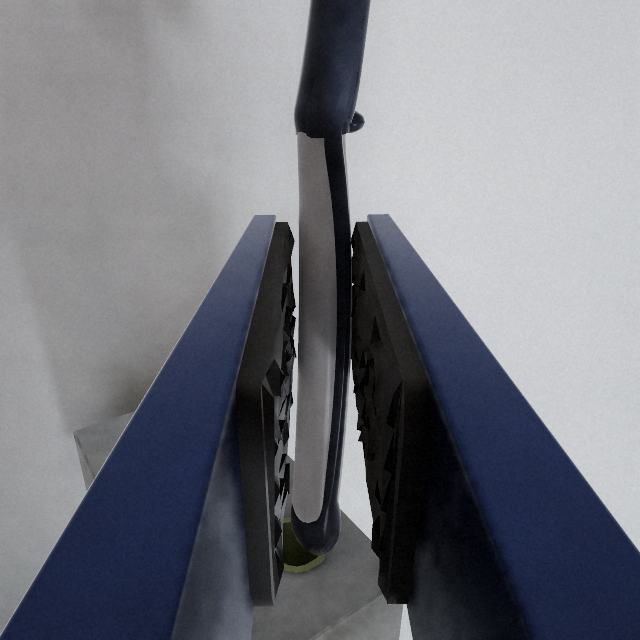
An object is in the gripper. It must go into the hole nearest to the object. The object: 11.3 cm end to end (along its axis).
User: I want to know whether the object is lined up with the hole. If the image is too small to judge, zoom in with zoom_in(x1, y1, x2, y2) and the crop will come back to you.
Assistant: zoom_in(160, 280, 520, 640)
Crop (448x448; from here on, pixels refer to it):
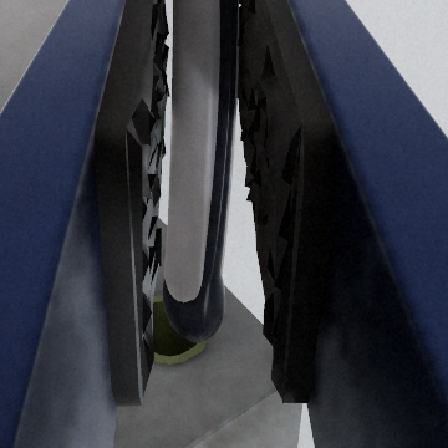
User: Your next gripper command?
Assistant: Move the object 4.4 mm to the left and 8.0 mm away from the viewer. Then push it straight in.
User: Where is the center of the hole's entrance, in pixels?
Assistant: (168, 326)
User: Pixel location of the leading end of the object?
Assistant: (193, 323)
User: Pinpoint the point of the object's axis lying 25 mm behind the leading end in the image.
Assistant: (196, 204)
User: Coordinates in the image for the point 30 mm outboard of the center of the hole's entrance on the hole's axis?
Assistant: (167, 195)
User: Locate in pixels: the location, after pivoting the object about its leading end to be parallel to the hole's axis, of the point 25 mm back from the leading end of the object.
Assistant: (195, 203)
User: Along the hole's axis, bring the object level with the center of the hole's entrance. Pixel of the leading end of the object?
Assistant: (192, 364)
